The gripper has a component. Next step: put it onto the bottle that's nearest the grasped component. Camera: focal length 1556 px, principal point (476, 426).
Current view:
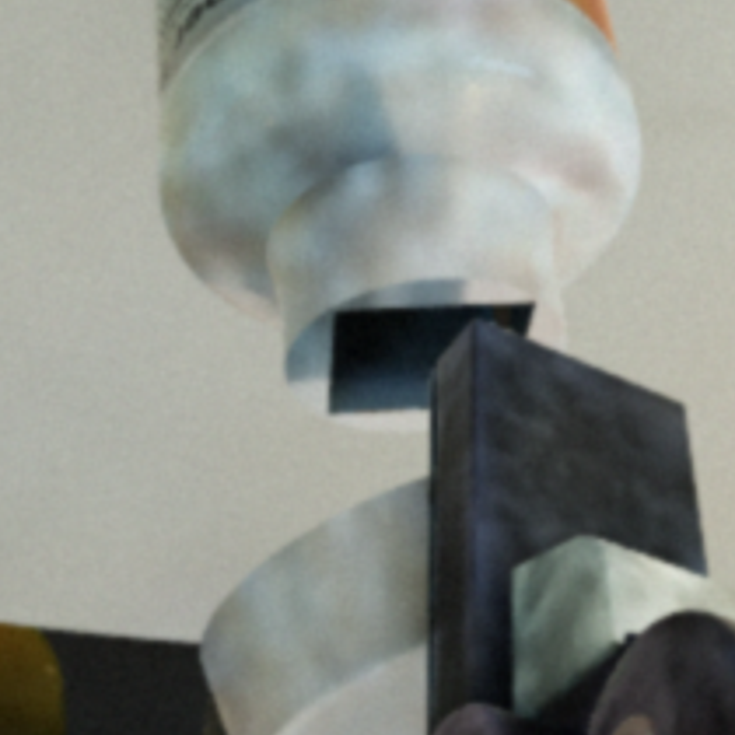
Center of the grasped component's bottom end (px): (411, 582)
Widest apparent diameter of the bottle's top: 285 px
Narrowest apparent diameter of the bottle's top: 150 px
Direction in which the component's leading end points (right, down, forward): [-0.40, -0.81, 0.44]
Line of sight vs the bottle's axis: 58°
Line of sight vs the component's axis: 68°
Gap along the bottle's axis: 33 mm
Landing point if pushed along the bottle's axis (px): (374, 282)

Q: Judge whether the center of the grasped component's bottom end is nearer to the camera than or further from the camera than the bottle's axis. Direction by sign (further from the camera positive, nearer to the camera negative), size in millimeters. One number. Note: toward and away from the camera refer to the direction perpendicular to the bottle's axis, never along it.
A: -16

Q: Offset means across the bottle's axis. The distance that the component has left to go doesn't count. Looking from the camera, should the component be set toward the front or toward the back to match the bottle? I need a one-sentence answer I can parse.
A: It should be set toward the back.

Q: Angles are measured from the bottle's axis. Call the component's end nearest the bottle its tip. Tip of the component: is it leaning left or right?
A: Left.

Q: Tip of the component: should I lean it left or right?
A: Right.
